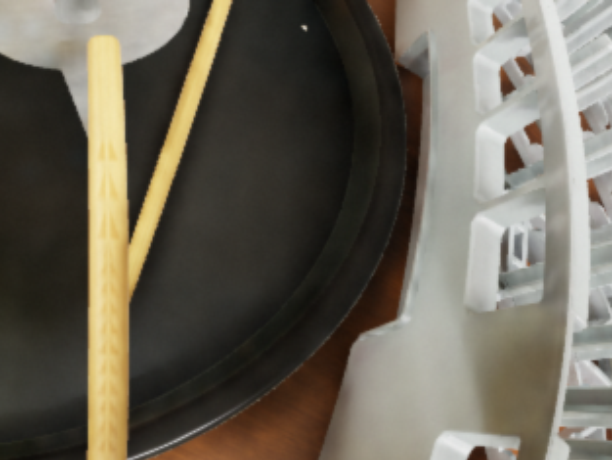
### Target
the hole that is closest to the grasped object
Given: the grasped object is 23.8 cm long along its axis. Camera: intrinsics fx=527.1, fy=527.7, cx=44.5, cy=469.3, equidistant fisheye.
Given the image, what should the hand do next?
Tilt the grasped object's back end 5° to the near side, pivoting on its leading end. Move the grasped object 5 mm left. Then guide it straight in.

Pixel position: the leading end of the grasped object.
[103, 41]

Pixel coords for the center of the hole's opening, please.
[77, 10]

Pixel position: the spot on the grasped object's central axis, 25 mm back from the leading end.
[106, 139]

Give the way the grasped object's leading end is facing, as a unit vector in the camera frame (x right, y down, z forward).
[0.00, -0.98, -0.18]

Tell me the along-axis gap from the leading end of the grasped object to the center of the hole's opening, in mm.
10 mm

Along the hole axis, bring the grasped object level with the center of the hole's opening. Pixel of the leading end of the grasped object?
[100, 9]

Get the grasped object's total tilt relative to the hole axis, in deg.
6°
